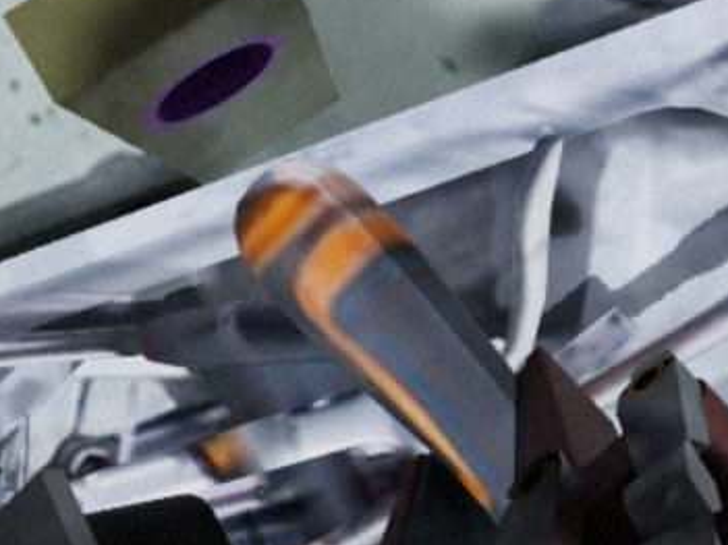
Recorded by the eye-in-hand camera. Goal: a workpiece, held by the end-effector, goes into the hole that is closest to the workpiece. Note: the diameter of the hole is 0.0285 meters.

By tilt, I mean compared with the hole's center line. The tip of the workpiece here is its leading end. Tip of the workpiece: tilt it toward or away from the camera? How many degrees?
Away, 5°

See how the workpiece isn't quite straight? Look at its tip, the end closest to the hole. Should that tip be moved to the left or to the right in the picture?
Right

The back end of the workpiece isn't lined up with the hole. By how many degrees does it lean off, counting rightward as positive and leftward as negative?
+10°

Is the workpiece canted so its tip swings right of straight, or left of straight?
Left

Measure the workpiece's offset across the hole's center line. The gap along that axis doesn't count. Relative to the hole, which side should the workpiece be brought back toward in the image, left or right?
Right

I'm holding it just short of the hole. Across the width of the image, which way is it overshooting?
To the left.

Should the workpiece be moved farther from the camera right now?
Yes

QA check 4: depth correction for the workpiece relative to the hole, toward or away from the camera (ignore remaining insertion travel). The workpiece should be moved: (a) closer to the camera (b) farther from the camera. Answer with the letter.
b

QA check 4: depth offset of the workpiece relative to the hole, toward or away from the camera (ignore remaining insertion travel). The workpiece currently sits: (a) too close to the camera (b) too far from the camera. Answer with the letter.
a
